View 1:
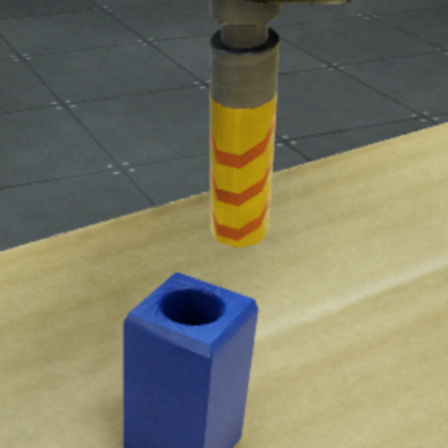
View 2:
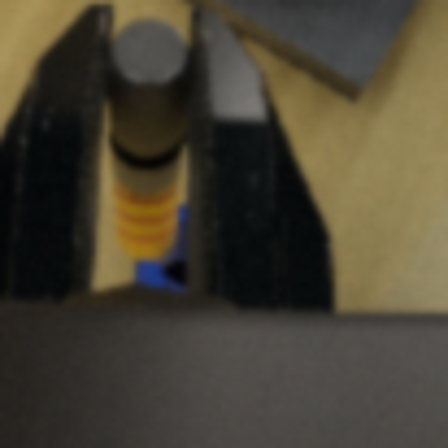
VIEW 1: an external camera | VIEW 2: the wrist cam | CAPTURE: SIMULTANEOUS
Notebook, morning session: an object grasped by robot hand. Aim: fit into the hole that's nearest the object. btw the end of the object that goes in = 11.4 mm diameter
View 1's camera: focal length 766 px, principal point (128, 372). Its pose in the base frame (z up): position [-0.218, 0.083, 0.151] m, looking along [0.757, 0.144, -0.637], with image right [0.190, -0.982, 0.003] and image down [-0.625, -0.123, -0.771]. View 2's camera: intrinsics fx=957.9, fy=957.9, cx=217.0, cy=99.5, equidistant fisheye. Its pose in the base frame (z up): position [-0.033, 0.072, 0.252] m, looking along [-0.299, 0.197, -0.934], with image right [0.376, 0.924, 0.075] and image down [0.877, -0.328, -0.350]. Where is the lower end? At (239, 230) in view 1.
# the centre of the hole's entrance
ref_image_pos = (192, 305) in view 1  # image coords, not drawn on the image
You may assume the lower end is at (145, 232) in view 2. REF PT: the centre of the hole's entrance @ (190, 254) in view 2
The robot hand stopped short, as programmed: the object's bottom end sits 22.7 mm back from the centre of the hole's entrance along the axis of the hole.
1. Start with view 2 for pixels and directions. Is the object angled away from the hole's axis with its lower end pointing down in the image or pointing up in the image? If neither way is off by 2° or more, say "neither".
down
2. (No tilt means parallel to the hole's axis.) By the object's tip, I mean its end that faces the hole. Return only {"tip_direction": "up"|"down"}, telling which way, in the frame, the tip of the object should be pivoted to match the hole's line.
{"tip_direction": "up"}
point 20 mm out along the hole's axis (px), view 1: (197, 230)
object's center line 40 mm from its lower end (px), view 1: (244, 45)
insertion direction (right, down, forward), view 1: [0.00, 0.77, 0.64]
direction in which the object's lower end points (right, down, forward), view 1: [0.08, 0.68, 0.73]
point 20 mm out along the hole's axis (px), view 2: (194, 234)
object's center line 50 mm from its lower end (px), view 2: (147, 107)
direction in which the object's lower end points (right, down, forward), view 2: [-0.07, 0.49, 0.87]
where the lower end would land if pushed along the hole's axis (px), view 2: (145, 255)
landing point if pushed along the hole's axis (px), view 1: (230, 317)
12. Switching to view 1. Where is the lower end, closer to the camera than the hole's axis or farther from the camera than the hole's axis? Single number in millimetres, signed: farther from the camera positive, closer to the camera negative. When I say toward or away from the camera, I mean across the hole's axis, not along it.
-4
